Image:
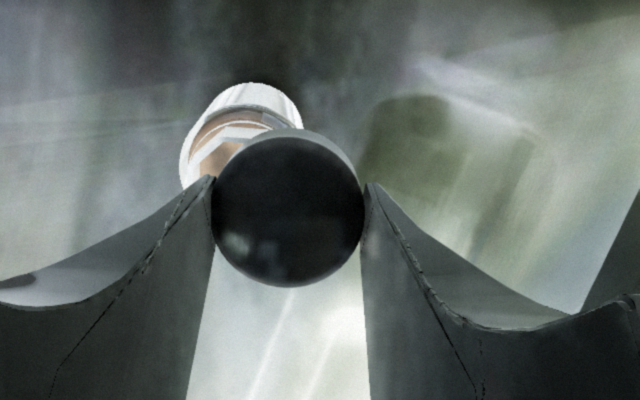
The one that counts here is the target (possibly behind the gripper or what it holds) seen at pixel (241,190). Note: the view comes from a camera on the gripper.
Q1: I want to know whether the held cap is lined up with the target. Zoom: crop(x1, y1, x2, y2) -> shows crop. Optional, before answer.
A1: crop(150, 0, 470, 320)
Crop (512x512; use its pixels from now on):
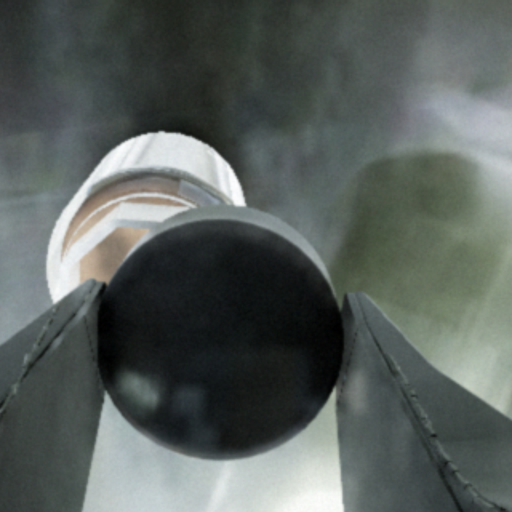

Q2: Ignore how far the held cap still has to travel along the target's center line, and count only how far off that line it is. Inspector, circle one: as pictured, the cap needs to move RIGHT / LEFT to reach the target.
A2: Left

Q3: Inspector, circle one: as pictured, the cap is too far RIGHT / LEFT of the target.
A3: Right

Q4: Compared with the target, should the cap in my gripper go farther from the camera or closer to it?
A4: It should go farther from the camera.

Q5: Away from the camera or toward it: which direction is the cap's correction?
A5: Away from the camera.

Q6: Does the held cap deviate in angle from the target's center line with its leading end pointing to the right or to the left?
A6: Right

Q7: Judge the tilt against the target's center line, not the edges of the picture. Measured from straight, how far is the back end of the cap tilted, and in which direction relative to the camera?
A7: 4°, toward the camera
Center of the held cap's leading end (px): (223,316)
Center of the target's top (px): (146,304)
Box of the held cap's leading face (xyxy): [111, 204, 336, 423]
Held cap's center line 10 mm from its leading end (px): (221,331)
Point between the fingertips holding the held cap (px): (224,276)
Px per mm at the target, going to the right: 5.9
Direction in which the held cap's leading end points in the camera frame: [-0.01, -0.22, 0.97]

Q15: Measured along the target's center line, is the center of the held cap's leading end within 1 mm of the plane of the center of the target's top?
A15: No
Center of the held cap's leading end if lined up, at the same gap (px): (143,318)
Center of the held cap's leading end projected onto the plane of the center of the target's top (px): (222,302)
